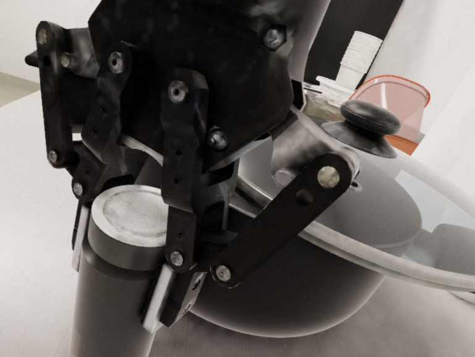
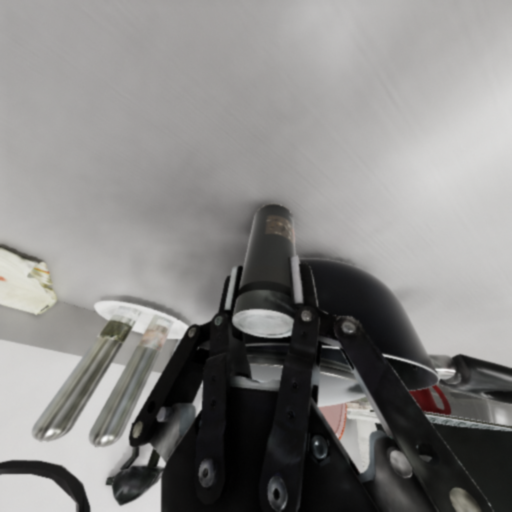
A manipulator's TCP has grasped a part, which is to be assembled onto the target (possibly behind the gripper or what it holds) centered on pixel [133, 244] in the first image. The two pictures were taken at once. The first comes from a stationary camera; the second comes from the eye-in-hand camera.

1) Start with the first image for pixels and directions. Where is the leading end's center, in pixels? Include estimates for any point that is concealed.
(140, 235)
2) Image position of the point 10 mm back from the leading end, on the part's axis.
(144, 216)
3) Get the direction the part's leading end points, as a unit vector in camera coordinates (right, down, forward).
[-0.32, 0.84, 0.43]
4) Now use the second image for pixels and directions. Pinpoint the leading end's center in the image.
(266, 306)
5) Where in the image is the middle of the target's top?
(267, 298)
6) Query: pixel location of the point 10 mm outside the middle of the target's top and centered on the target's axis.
(265, 312)
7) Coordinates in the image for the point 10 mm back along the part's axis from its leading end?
(264, 321)
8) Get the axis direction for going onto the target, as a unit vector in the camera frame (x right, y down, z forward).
[0.12, -0.73, 0.67]
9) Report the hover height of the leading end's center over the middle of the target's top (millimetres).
5 mm
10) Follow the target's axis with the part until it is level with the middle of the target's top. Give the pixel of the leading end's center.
(266, 299)
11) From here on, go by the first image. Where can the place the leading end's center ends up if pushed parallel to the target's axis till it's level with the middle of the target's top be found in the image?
(137, 244)
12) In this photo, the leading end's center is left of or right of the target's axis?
Right
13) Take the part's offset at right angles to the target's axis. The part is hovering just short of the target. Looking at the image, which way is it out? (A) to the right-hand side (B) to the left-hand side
A
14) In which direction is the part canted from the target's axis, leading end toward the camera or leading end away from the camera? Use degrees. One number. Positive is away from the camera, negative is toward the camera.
0
